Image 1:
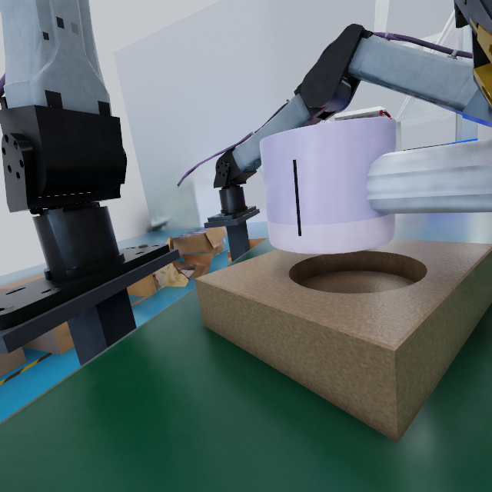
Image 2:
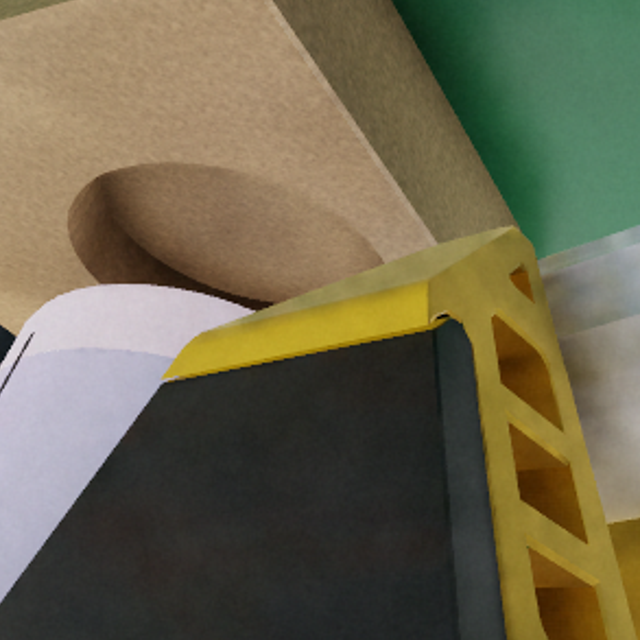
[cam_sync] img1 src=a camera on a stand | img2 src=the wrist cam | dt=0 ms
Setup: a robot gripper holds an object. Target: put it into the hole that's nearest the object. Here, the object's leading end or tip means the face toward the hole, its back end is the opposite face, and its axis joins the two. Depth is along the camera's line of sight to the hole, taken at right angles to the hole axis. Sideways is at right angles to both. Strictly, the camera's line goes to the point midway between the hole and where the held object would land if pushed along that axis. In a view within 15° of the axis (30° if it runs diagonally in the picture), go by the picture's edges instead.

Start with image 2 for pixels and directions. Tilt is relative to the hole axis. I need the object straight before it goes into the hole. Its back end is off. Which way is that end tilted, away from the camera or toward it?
Toward the camera.

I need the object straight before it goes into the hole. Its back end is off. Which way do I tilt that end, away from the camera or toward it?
Away from the camera.

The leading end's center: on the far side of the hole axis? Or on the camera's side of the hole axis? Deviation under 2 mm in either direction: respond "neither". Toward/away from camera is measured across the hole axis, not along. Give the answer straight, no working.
far side

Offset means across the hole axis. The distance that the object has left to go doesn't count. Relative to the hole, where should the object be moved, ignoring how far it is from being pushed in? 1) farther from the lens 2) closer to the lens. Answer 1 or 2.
2

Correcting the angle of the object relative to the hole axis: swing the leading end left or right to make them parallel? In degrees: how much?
1 deg right
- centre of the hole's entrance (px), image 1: (351, 267)
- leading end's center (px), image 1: (328, 238)
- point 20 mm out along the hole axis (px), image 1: (349, 232)
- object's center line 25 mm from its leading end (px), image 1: (325, 192)
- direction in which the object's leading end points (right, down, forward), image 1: [0.12, 0.96, 0.24]
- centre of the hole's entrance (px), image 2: (233, 270)
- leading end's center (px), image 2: (189, 369)
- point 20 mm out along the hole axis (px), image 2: (197, 356)
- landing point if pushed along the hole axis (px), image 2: (220, 294)
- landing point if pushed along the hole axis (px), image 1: (330, 269)
